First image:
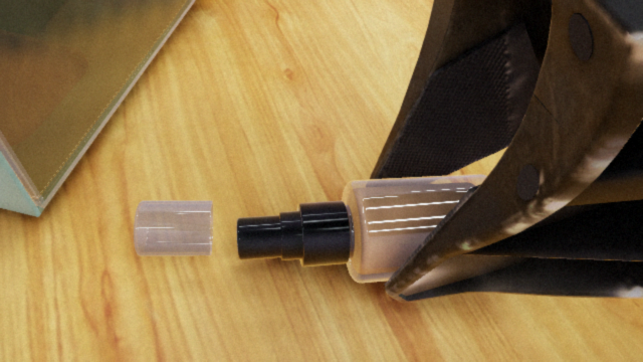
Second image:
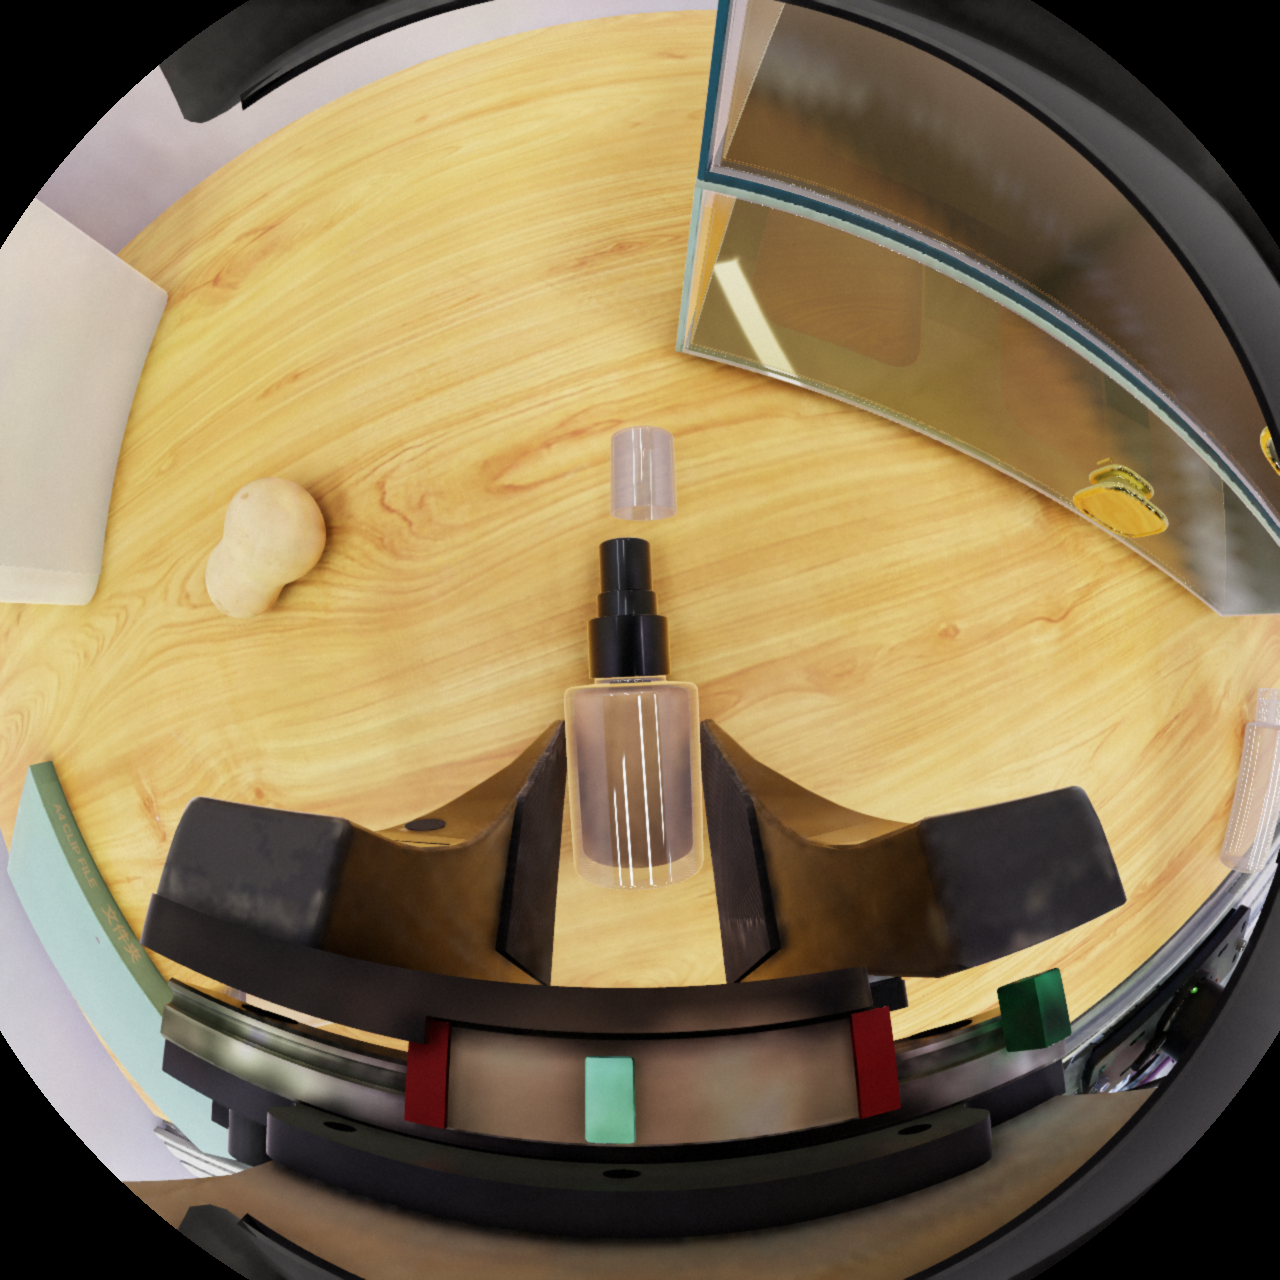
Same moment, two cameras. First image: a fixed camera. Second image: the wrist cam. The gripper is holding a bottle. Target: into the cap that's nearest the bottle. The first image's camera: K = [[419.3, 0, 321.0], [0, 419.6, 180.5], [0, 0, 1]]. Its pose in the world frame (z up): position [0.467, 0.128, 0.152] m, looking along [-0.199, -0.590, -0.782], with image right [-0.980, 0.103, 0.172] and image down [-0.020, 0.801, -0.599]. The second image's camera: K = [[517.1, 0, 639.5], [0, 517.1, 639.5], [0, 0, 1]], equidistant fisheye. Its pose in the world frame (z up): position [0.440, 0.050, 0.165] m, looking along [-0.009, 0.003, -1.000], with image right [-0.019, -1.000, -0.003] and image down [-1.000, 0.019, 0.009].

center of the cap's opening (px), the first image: (211, 228)
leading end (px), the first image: (237, 239)
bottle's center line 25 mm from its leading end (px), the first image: (309, 234)
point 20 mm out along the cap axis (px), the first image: (268, 227)
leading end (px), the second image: (624, 543)
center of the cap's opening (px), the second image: (643, 513)
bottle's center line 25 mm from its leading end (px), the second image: (628, 631)
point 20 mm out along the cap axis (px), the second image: (644, 581)
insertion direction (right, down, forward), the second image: [-0.02, -1.00, -0.01]
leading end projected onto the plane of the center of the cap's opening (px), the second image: (624, 512)
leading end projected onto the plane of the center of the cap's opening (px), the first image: (210, 239)
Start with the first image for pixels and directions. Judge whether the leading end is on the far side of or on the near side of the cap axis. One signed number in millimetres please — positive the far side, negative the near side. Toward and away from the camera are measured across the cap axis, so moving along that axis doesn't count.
-4.5
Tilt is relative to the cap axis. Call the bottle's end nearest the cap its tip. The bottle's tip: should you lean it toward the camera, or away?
toward
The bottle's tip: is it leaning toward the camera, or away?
away
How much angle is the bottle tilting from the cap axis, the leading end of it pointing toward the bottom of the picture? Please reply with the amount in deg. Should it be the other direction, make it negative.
4
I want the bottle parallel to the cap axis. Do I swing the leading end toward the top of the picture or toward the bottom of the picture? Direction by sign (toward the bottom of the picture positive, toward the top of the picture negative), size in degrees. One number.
-4
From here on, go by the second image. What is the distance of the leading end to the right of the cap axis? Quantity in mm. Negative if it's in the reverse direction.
-5.6
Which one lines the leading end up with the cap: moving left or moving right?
right
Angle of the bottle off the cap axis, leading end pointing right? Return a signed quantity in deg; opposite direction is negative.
-1
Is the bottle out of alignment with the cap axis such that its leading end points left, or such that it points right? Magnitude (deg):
left, 1 degree
